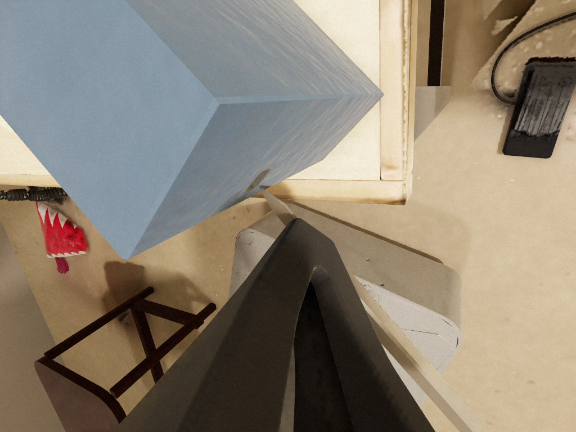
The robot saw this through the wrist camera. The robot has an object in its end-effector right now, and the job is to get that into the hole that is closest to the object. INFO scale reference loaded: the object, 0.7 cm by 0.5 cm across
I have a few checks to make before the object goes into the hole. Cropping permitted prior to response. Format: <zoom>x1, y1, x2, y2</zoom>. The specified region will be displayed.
<zoom>230, 130, 330, 230</zoom>
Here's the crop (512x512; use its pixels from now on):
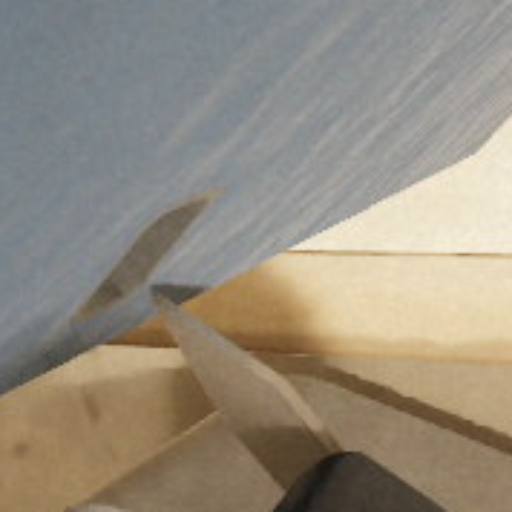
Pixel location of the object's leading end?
(155, 296)
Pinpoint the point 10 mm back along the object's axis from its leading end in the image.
(275, 433)
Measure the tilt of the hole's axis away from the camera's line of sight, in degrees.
77°
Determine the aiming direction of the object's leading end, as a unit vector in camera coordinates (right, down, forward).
[-0.66, -0.75, -0.10]
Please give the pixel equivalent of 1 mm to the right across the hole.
19.3
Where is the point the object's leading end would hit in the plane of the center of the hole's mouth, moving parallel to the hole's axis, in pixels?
(143, 282)
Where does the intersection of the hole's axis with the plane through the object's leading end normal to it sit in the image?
(156, 270)
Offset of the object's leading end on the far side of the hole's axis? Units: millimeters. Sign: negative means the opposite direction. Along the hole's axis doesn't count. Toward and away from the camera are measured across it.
4.7
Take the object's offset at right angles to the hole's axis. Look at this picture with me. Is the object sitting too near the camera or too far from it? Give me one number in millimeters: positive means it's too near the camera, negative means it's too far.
-4.7 mm
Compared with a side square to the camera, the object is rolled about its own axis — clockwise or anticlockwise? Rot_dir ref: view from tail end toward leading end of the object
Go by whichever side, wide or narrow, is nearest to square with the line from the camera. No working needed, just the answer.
clockwise
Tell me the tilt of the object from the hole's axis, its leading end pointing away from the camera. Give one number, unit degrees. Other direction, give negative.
-10
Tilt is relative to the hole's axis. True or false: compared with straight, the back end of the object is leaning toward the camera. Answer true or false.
false
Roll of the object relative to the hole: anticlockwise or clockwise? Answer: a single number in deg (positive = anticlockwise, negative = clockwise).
20
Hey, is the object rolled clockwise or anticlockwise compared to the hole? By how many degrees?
anticlockwise, 20°
